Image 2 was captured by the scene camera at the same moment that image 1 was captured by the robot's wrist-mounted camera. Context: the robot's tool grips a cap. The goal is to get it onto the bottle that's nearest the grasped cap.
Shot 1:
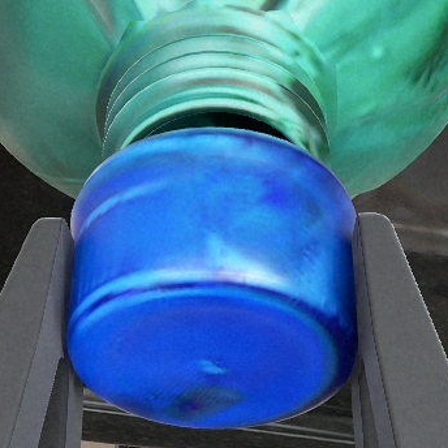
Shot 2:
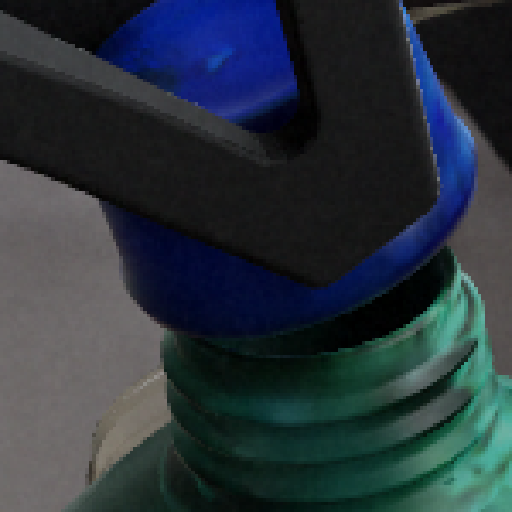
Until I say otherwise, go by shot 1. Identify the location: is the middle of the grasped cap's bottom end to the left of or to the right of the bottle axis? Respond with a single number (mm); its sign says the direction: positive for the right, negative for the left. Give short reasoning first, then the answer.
Leading end at (213, 223), bottle at (215, 193)
Gap along the axis ≈ 6.0 mm
Pushed straight on, it lands at (212, 193)
Its miss has a component of 2.8 px to the left
Scale that way ≈ 7.76 px/mm
Offset = 2.8 / 7.76 = 0.4 mm
Answer: -0.4
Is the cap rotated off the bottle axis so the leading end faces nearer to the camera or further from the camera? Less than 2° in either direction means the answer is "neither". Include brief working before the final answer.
If it were straight, the cap would be seen about 39° from end-on
It's seen about 51° from end-on
Its back end leans 51 - 39 = 12° further from the camera, so its leading end points nearer to the camera
Answer: nearer
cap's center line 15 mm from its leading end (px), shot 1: (211, 325)
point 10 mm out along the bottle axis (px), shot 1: (216, 243)
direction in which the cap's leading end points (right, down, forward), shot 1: [0.04, -0.75, 0.66]
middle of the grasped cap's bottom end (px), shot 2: (304, 226)
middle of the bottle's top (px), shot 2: (314, 282)
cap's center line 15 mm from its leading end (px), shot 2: (248, 95)
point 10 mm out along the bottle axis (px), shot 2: (299, 191)
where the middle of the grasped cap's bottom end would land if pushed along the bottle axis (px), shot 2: (313, 281)
